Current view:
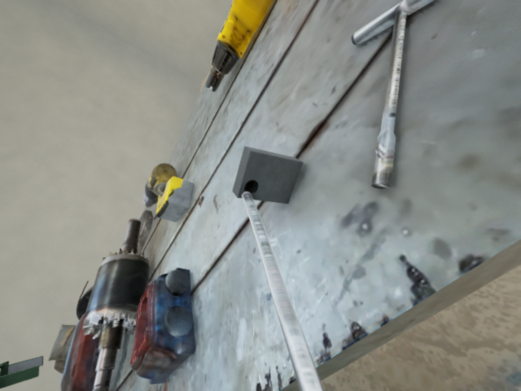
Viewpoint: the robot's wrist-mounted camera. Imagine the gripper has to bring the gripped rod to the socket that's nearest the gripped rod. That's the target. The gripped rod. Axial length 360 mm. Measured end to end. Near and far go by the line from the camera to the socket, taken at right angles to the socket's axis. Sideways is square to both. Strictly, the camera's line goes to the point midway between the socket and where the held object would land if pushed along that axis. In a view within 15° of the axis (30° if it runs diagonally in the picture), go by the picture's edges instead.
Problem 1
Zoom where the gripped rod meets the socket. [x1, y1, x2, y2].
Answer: [180, 140, 280, 240]
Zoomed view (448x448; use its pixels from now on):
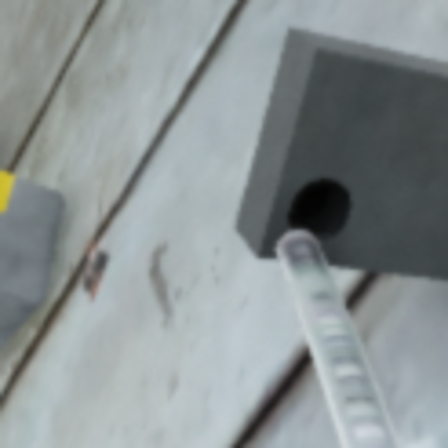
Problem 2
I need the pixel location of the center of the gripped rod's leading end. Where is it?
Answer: [297, 248]
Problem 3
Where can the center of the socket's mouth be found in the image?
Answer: [320, 211]
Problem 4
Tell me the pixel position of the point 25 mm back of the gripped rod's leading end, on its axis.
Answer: [314, 306]
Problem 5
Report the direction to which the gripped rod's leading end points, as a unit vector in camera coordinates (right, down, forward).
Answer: [-0.19, -0.47, 0.86]
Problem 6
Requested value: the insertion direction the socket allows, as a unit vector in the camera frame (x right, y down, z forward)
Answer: [-0.38, -0.41, 0.83]
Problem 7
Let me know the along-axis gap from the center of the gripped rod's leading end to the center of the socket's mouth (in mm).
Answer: 4.2
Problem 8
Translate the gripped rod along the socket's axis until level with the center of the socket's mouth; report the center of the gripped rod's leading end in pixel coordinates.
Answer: [291, 240]
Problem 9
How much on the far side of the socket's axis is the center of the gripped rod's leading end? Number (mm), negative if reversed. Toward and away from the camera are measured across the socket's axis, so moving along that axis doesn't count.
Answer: +0.9
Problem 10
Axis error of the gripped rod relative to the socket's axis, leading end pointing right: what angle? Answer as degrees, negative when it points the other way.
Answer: +10
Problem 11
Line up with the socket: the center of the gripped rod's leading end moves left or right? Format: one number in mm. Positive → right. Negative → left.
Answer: +9.1
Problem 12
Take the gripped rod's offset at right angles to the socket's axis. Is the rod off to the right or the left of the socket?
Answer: It's off to the left.
